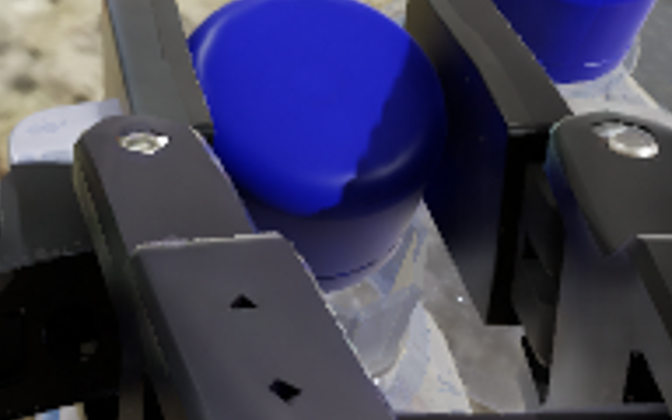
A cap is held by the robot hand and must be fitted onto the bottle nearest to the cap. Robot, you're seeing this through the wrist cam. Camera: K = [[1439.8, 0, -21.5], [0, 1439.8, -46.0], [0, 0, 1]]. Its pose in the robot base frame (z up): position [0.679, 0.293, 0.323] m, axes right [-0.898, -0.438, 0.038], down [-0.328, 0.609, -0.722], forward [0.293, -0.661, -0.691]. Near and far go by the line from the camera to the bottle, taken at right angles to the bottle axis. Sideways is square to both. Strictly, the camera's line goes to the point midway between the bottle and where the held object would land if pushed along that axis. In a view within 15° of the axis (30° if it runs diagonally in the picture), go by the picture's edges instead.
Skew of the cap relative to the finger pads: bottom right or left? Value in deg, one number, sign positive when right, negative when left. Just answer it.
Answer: -1
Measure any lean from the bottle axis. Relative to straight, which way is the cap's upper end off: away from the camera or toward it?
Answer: Its upper end is off toward the camera.
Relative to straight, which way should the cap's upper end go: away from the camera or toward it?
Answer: Its upper end should go away from the camera.
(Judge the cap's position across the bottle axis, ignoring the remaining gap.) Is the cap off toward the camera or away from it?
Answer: toward
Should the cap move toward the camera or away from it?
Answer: away
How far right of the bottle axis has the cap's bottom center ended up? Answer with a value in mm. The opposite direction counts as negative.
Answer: -7.5
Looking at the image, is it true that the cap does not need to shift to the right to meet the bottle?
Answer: No
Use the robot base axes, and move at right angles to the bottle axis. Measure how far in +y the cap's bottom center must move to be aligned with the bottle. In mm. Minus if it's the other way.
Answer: -4.7
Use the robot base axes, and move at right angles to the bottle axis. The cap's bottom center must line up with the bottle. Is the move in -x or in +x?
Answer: -x
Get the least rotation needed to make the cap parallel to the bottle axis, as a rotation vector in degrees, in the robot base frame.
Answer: [7, 1, 0]
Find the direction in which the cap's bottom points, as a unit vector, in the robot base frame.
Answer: [0.02, -0.12, -0.99]
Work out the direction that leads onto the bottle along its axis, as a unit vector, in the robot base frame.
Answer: [0.00, 0.00, -1.00]
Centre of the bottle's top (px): x=333, y=235
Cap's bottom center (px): x=282, y=181
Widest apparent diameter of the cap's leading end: 259 px
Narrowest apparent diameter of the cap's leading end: 212 px
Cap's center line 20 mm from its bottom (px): x=313, y=83
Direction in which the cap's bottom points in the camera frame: [0.00, 0.64, 0.77]
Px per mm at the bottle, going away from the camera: 6.4
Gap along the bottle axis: 11.6 mm
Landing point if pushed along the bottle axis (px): x=264, y=240
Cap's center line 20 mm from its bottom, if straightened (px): x=316, y=66
